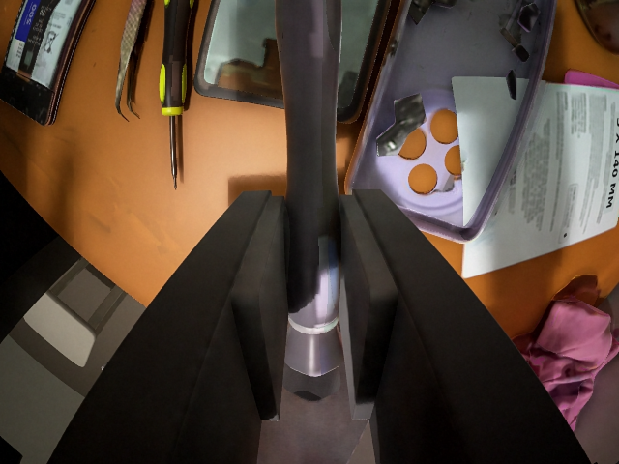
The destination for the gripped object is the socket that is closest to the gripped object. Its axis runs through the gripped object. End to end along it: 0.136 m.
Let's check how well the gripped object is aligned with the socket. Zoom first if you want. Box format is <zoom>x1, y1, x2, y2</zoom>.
<zoom>150, 140, 470, 460</zoom>
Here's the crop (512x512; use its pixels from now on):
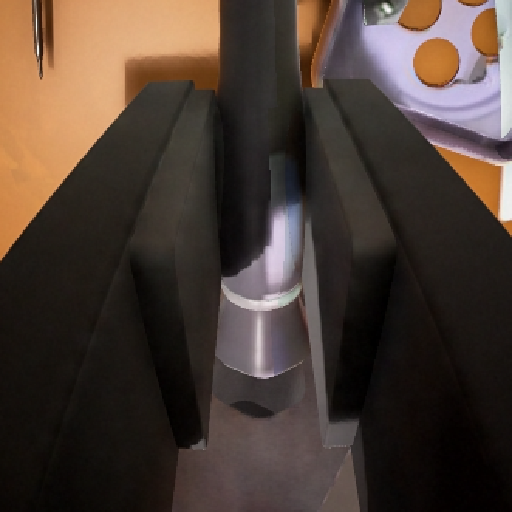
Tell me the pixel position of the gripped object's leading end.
(262, 343)
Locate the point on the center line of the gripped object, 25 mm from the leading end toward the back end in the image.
(261, 231)
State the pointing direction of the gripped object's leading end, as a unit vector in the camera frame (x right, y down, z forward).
[0.02, 0.91, 0.41]
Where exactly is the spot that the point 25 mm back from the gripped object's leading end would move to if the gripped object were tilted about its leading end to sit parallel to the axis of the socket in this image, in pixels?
(282, 236)
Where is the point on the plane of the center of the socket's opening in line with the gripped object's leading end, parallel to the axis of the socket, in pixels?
(255, 377)
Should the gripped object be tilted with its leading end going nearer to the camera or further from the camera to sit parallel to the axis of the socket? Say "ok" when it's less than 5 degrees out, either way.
ok
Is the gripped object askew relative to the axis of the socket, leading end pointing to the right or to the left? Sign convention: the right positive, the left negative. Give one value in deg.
+8
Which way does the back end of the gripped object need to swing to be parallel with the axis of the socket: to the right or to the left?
Right
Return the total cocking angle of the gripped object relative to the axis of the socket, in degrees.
8
